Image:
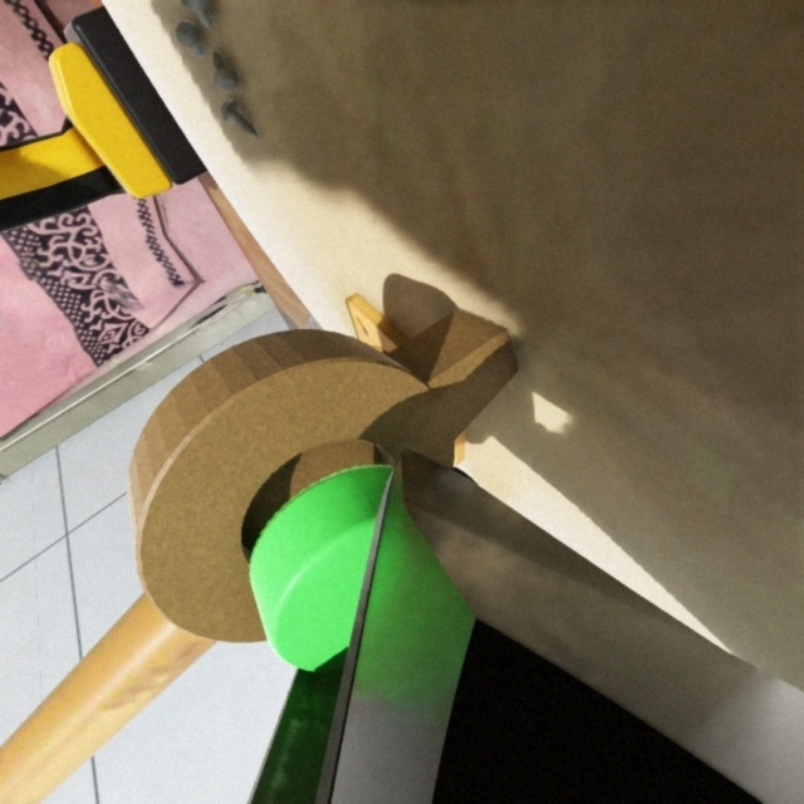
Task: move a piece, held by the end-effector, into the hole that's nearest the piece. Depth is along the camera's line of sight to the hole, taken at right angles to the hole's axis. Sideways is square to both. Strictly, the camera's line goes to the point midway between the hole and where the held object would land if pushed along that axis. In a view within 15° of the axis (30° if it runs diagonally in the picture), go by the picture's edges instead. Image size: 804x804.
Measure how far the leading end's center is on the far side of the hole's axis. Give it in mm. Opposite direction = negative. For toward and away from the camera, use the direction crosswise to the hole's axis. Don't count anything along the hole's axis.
-5

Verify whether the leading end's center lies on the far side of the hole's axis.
no

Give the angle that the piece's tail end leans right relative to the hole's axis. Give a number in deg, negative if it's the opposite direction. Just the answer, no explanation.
-5

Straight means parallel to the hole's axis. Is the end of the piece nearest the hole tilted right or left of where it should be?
right
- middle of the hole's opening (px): [328, 513]
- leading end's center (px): [349, 544]
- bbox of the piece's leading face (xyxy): [249, 464, 430, 615]
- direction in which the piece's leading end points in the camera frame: [-0.47, -0.46, 0.76]
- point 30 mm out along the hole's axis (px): [410, 631]
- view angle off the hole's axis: 47°

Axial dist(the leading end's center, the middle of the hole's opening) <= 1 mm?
no
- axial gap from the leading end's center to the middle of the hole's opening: 14 mm
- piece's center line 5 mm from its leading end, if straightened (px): [362, 564]
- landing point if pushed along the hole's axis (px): [317, 499]
